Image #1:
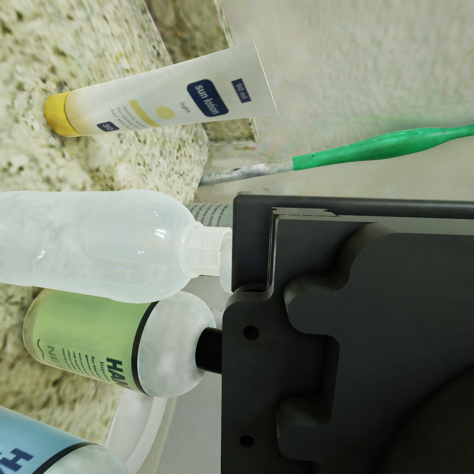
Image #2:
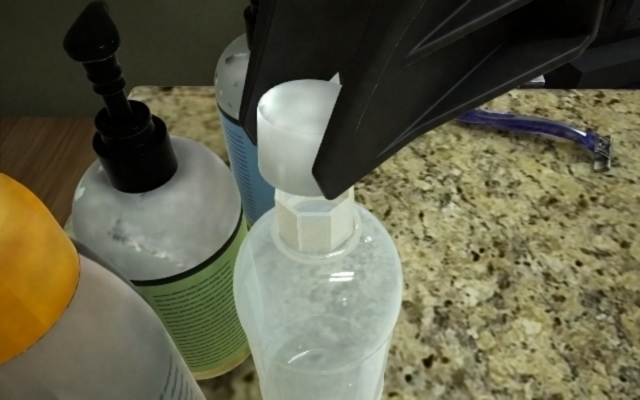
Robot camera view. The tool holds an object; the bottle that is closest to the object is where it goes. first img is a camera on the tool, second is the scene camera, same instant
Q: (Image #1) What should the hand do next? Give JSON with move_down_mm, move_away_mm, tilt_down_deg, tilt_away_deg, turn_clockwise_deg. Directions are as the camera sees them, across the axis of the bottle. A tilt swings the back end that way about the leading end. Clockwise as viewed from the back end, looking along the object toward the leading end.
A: {"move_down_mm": -4.4, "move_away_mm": 0.6, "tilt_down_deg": -6, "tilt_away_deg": 7, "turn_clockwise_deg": 0}
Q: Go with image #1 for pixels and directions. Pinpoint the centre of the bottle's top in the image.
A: (228, 252)
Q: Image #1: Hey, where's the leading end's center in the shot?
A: (235, 262)
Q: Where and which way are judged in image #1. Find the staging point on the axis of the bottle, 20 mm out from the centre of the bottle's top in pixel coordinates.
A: (269, 255)
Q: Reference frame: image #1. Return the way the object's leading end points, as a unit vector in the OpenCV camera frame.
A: [-0.87, -0.14, 0.47]
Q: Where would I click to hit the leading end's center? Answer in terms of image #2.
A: (310, 164)
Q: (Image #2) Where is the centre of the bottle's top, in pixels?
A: (314, 186)
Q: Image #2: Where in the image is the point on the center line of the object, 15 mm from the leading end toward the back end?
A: (312, 117)
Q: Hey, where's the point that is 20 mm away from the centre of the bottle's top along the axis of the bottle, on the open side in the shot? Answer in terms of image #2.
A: (312, 131)
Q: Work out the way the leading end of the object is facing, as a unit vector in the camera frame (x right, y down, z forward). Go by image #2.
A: [-0.05, 0.77, 0.64]
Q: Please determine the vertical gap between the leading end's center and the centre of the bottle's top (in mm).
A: 4.4 mm
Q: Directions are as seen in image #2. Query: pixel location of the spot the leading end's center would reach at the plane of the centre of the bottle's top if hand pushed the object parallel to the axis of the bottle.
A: (310, 175)
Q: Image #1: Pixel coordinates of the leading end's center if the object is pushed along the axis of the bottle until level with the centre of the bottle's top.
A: (226, 261)
